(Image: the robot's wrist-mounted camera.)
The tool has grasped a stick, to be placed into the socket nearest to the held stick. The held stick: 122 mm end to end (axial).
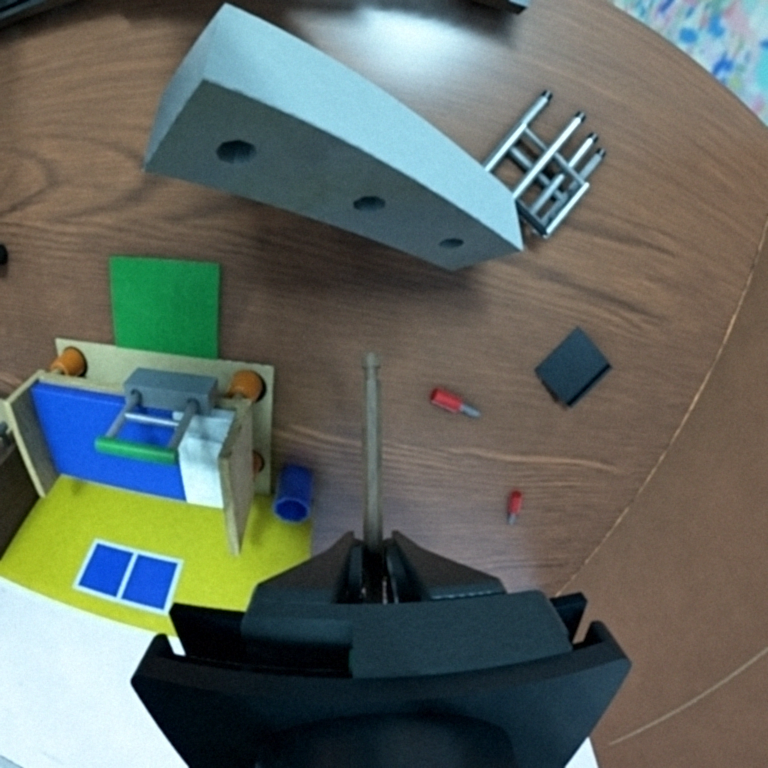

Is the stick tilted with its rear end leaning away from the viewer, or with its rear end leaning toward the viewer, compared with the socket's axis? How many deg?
Away, 1°
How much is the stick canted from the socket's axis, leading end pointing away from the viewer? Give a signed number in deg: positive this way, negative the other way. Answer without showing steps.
-1
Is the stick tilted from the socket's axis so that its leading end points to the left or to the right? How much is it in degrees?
Right, 3°
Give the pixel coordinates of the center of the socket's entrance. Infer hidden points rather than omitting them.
[369, 204]
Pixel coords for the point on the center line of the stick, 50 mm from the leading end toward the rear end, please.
[372, 478]
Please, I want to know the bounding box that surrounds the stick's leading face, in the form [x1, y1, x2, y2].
[362, 351, 379, 353]
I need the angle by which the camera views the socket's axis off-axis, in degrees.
60°
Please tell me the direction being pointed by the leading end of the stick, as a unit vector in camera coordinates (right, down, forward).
[-0.01, -1.00, 0.05]
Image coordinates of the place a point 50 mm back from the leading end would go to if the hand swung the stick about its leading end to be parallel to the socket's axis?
[379, 478]
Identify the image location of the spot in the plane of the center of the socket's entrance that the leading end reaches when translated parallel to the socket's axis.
[362, 204]
